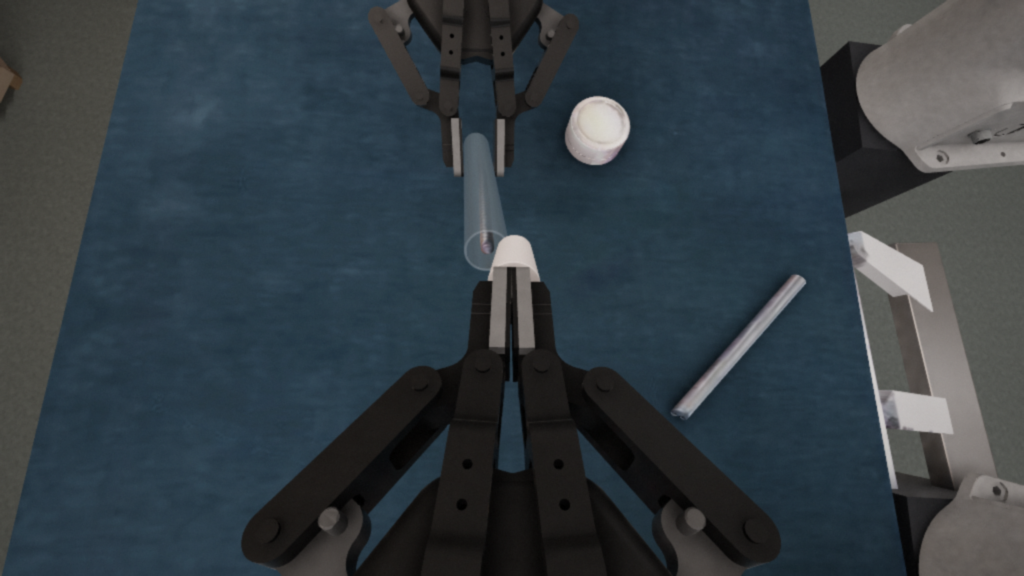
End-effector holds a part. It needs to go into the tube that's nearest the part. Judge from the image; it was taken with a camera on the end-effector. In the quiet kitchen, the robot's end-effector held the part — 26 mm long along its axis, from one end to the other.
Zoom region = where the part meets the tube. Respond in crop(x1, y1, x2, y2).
crop(450, 160, 600, 310)
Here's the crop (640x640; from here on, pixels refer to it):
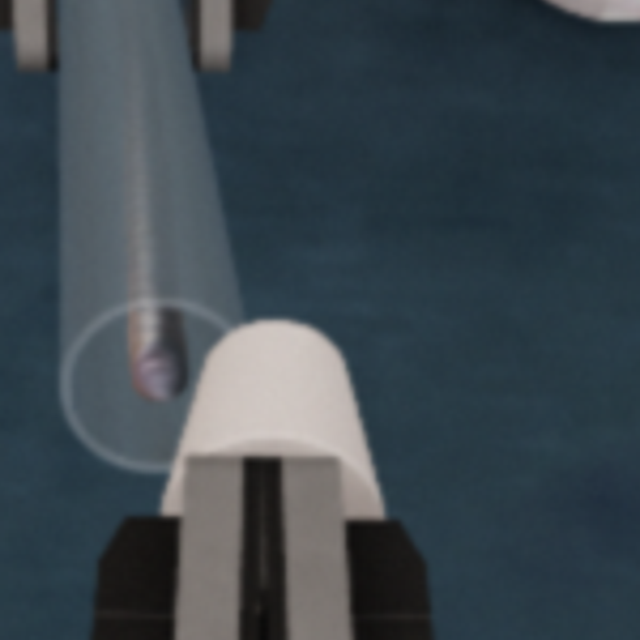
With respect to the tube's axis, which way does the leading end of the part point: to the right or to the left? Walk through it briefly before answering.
Leading end at (274, 380)
10 mm back along its center line: (273, 434)
If it were straight, that would be at (285, 426)
The difference has a component of 13.1 px to the left
At about 10.06 px/mm, that's 13.1 / 10.06 = 1.3 mm
Its back end leans asin(1.3 / 10) = 7° that way, so its leading end points to the right
Answer: right
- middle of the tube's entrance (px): (159, 389)
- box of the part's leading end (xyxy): [201, 316, 348, 441]
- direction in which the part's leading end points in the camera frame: [0.01, -0.61, 0.79]
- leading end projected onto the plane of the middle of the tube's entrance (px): (269, 357)
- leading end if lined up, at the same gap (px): (162, 413)
